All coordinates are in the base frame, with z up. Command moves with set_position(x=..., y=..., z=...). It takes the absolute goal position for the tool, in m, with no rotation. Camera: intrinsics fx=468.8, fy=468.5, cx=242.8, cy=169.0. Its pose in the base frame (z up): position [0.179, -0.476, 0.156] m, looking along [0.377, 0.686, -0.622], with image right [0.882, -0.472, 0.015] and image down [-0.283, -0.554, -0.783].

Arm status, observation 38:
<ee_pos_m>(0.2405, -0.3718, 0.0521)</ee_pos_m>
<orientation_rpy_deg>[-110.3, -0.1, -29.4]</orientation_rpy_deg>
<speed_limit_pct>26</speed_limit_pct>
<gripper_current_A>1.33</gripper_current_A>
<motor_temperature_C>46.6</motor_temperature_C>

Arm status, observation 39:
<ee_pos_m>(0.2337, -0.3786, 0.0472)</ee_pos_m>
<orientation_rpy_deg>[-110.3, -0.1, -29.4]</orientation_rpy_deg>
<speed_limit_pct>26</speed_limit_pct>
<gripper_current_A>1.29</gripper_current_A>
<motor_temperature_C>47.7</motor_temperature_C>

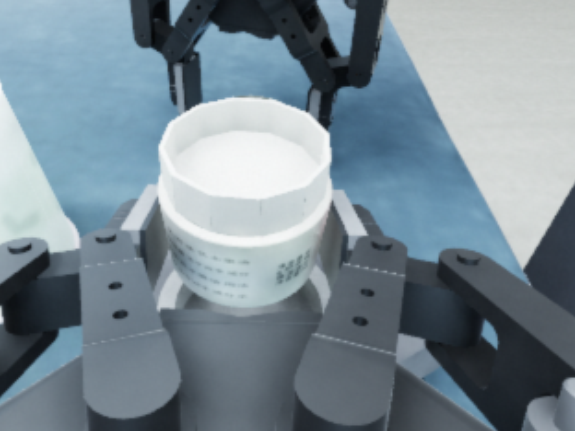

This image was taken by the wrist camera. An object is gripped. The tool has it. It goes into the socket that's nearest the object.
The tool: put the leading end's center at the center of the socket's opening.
set_position(x=0.2335, y=-0.3834, z=0.0211)
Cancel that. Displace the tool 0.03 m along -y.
set_position(x=0.2337, y=-0.4086, z=0.0472)
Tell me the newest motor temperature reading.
47.7 C
